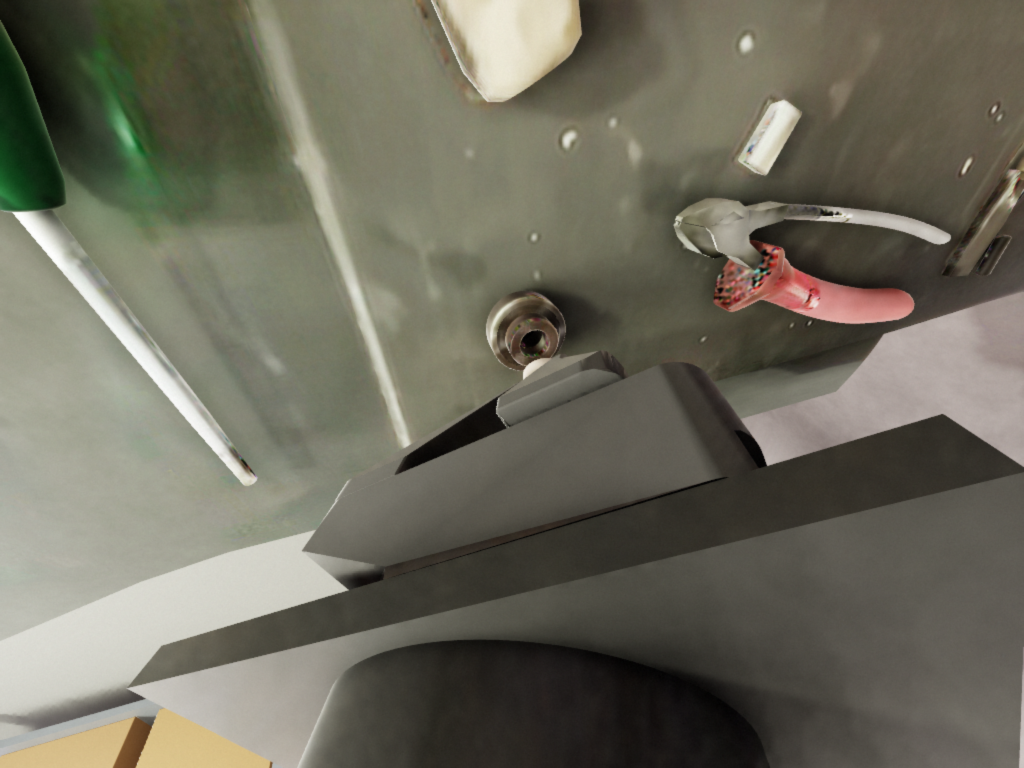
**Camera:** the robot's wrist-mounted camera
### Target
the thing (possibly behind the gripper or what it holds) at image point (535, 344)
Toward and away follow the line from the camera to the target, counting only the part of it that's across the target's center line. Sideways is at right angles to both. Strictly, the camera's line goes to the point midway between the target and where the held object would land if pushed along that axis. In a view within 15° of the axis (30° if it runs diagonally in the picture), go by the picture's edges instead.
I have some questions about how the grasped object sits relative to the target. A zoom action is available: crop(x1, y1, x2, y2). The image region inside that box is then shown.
crop(470, 270, 630, 430)
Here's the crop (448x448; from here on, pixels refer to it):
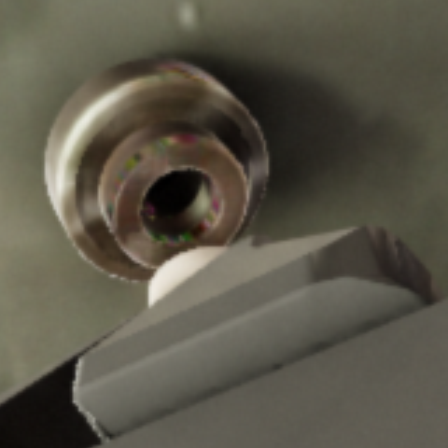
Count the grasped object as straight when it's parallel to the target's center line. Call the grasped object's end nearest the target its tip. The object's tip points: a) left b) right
b
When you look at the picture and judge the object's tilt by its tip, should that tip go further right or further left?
The tip should go further left.
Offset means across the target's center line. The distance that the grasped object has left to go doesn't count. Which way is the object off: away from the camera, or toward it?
away
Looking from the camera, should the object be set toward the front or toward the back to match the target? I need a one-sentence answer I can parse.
It should be set toward the front.
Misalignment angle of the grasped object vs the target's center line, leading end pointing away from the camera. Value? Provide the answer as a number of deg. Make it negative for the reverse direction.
-7
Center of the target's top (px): (182, 209)
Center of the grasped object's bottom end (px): (208, 285)
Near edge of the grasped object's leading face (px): (180, 248)
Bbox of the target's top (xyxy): [111, 142, 250, 272]
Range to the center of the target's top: 14.0 cm
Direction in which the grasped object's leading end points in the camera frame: [-0.07, -0.73, 0.68]
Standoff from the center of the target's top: 5.2 mm
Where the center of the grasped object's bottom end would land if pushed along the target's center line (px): (195, 266)
